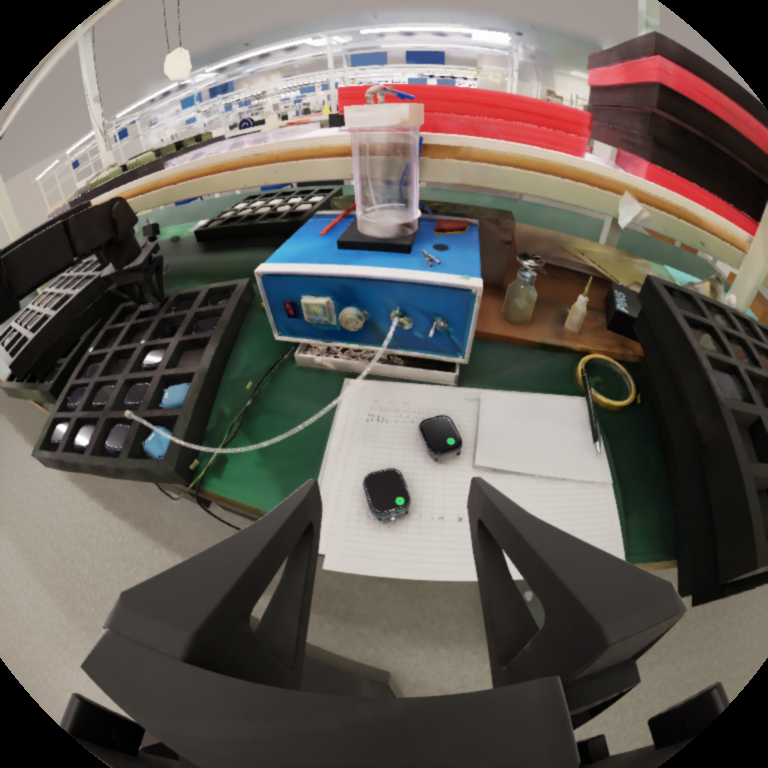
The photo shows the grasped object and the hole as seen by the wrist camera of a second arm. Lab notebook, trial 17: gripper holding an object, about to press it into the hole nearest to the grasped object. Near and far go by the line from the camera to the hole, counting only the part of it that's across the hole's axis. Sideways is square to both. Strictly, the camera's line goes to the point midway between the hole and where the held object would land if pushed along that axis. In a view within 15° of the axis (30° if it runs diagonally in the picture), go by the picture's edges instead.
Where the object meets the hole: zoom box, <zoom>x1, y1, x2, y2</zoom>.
<zoom>110, 250, 210, 350</zoom>
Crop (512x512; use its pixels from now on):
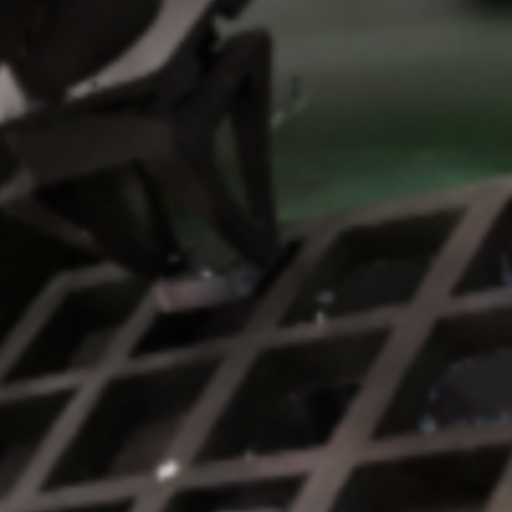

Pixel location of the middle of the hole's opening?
[216, 296]

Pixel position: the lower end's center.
[227, 285]

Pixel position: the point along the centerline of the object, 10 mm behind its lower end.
[217, 262]

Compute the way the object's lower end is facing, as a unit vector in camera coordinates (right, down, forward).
[0.04, 0.72, 0.70]

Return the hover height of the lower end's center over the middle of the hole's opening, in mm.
3

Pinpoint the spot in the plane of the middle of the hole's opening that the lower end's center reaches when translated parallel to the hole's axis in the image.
[231, 292]

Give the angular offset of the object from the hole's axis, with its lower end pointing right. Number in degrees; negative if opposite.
-3.1

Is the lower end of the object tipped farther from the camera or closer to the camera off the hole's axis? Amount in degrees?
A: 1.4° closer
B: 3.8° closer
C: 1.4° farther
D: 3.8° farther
B
